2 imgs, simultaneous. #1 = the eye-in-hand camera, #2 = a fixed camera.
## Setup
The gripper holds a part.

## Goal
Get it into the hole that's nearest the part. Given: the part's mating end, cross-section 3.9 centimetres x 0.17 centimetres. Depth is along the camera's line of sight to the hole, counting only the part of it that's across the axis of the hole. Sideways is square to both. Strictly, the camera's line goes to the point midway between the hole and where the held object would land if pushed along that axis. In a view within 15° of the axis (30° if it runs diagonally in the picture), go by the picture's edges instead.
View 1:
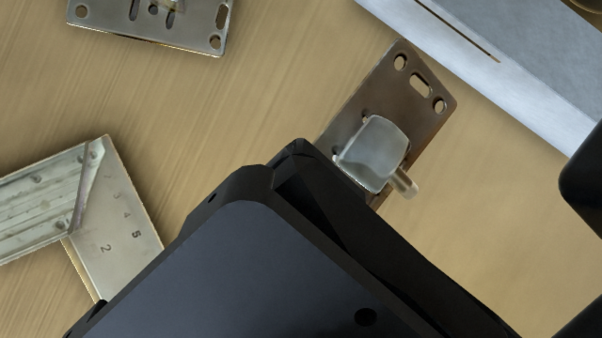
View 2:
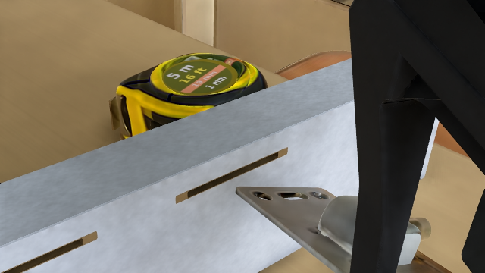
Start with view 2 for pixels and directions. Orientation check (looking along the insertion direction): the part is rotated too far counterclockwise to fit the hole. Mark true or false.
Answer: False
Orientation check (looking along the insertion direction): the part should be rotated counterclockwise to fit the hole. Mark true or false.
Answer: True
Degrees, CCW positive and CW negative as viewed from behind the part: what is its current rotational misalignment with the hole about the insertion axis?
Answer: -21°
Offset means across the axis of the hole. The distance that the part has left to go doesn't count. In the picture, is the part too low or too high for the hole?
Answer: It's too high in the picture.
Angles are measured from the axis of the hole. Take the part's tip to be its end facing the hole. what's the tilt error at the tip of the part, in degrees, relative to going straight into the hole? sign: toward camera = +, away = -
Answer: -8°
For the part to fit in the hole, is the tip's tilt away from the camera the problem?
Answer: Yes
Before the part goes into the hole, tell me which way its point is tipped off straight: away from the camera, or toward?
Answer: Away
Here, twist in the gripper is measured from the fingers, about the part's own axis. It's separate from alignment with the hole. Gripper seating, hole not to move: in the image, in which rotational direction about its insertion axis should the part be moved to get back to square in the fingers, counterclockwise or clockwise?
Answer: Counterclockwise
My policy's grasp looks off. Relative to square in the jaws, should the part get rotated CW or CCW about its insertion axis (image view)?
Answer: CCW
